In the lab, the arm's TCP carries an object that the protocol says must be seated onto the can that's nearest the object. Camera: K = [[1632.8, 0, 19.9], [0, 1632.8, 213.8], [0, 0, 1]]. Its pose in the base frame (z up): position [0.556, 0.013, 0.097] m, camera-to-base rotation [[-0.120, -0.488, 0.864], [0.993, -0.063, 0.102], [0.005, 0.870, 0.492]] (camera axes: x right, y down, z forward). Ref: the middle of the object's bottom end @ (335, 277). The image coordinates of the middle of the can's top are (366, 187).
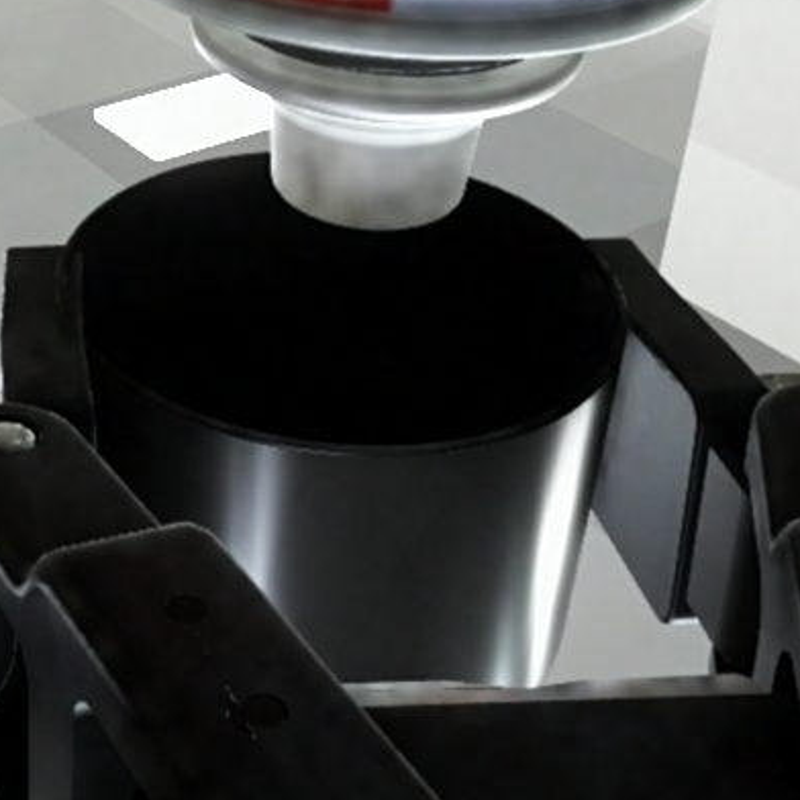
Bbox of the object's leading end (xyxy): [56, 149, 627, 451]
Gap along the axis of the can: 12.0 mm
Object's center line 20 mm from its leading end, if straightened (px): (317, 447)
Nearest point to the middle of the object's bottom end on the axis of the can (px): (353, 301)
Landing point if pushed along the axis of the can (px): (347, 165)

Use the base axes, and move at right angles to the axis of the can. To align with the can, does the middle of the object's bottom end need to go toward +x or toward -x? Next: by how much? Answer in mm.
4.3 mm -x

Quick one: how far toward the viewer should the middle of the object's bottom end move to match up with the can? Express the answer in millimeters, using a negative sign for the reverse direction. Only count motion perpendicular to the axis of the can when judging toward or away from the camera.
3.9

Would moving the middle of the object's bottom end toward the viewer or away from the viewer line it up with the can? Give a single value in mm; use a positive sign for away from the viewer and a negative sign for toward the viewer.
-3.9

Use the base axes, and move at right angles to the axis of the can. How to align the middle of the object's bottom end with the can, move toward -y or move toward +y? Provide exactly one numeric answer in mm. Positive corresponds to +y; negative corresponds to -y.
0.5

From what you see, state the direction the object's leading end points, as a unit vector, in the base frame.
[0.00, -0.01, -1.00]

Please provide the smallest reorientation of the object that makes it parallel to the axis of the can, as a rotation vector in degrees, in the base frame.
[1, 0, 0]

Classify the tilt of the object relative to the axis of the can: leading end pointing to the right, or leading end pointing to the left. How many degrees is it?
0.7 deg left

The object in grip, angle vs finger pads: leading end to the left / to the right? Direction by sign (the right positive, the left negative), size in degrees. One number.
-0.2
